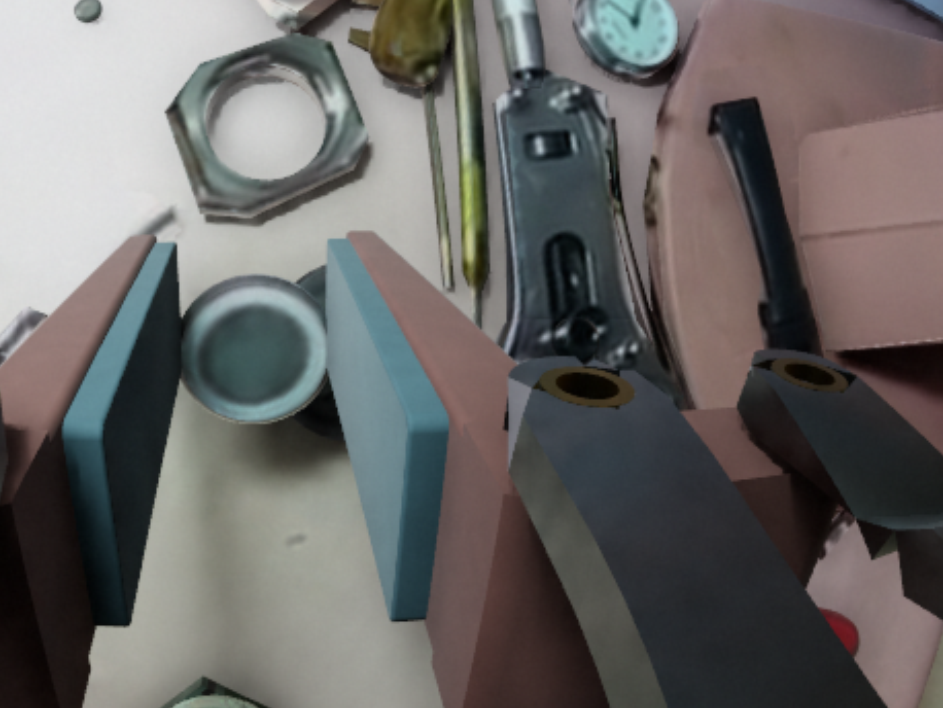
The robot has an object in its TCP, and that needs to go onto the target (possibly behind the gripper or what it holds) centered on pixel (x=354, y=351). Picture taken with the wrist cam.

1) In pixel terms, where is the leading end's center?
(254, 347)
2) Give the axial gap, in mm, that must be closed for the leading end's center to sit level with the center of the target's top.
Can't tell exactly from nearly end-on: probably 9 to 23 mm. A side view would help.
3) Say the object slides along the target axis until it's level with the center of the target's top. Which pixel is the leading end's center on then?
(254, 348)
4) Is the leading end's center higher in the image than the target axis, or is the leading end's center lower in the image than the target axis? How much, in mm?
higher, 1 mm
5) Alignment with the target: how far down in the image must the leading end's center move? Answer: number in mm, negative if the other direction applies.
1
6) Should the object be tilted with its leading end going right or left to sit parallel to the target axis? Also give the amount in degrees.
Can't tell exactly from this view: somewhere between 8° left and 20° right. A closer look or another angle would help.
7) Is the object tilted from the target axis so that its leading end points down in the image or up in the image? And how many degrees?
Hard to tell from this view: somewhere between 34° up and 6° up. I'd look again from closer, or from another side.
